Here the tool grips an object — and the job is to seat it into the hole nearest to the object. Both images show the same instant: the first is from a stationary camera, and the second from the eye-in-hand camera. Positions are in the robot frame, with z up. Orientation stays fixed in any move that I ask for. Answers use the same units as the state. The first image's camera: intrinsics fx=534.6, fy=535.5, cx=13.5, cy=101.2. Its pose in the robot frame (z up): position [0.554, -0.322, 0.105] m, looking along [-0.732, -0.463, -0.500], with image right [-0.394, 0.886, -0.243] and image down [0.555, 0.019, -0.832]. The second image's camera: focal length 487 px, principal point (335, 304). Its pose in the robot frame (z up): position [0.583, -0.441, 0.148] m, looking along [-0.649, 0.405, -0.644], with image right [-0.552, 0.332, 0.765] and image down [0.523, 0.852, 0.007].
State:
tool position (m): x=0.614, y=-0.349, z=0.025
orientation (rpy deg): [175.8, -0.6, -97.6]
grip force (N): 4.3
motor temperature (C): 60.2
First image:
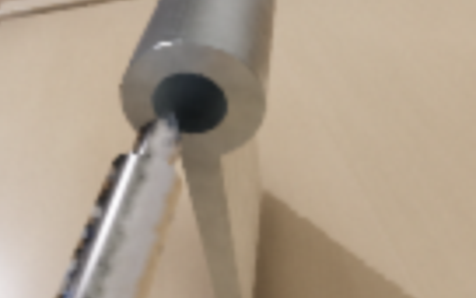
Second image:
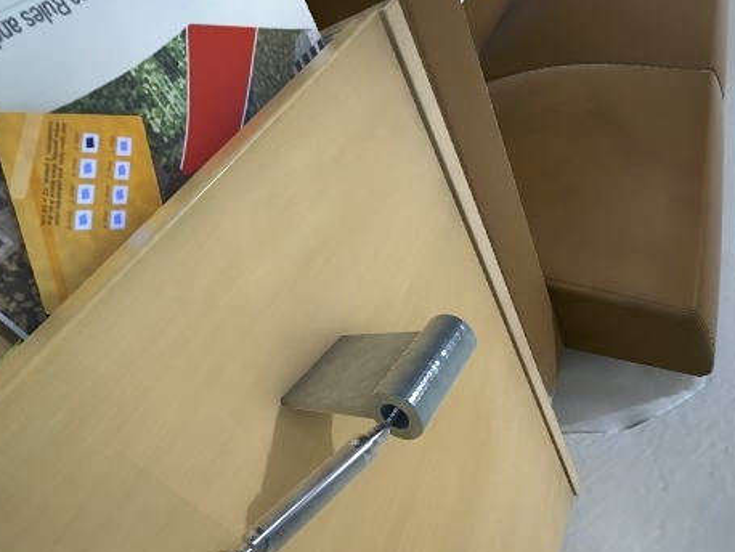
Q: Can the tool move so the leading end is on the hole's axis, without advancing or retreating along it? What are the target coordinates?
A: x=0.614, y=-0.347, z=0.023
